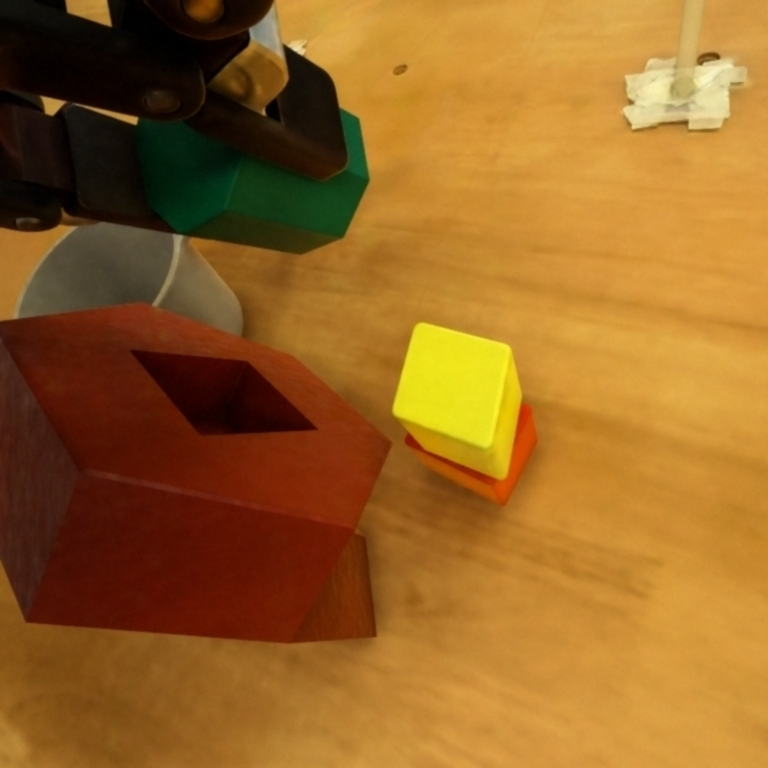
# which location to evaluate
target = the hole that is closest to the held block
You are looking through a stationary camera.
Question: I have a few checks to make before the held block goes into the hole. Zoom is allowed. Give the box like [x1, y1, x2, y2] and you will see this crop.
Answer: [0, 0, 440, 440]
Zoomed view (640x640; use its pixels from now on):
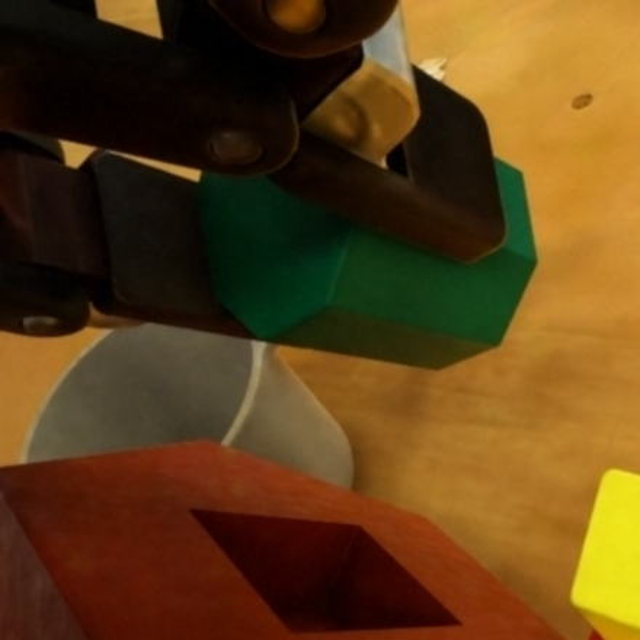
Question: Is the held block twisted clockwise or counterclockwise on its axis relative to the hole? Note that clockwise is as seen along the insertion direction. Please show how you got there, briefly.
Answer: Across its leading end, its midline runs from (233, 317) to (414, 352)
Matched to the hole, that would run from (228, 312) to (419, 356)
So it's rolled about 5° counterclockwise
Answer: counterclockwise
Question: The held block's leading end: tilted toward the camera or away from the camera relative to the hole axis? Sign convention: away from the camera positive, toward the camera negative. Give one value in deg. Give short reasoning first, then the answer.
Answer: If it were straight, the held block would be seen about 81° from end-on
It's seen about 74° from end-on
Its rear end leans 81 - 74 = 7° toward the camera, so its leading end points away from the camera
Answer: 7
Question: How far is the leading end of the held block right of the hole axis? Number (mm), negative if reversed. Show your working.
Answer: Leading end at (335, 336), hole at (331, 569)
Gap along the axis ≈ 39.4 mm
Pushed straight in, it lands at (257, 531)
Its miss has a component of 83.4 px left
Scale that way ≈ 5.6 px/mm
Offset = 83.4 / 5.6 = 14.9 mm
Answer: -14.9
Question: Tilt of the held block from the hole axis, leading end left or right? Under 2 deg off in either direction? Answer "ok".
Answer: ok
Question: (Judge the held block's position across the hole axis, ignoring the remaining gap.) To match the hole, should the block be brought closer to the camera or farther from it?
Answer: Closer
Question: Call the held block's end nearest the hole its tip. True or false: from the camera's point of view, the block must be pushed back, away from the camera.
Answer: False
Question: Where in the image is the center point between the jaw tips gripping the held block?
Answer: (395, 246)
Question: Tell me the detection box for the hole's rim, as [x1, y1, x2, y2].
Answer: [187, 508, 464, 633]
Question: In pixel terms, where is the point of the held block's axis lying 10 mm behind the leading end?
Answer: (354, 281)
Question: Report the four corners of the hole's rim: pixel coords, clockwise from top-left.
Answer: (187, 508), (359, 525), (464, 625), (291, 633)
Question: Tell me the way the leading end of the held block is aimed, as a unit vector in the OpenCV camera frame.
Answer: [-0.45, 0.80, 0.40]
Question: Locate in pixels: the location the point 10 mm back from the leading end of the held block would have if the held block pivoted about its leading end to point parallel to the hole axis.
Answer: (357, 281)
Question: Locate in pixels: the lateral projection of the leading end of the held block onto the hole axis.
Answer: (415, 379)
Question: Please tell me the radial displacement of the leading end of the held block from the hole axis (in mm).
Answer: 15.5 mm
